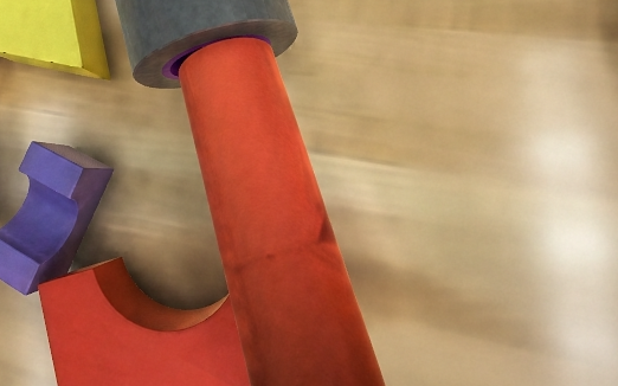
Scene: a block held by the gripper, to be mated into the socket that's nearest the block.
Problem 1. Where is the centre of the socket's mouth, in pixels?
(216, 59)
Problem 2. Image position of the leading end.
(225, 63)
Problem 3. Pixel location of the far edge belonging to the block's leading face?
(230, 83)
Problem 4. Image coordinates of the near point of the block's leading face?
(219, 39)
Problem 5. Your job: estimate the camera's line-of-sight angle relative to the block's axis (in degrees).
63
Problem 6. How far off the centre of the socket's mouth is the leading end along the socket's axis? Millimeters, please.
5 mm
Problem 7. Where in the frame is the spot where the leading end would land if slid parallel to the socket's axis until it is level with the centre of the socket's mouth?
(222, 52)
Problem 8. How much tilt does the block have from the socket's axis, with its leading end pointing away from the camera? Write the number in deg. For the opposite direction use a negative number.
11
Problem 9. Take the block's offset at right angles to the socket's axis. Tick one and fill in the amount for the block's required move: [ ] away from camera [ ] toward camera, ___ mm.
Away from camera, 7 mm
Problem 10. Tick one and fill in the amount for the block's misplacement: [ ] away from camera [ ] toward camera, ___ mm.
Toward camera, 7 mm
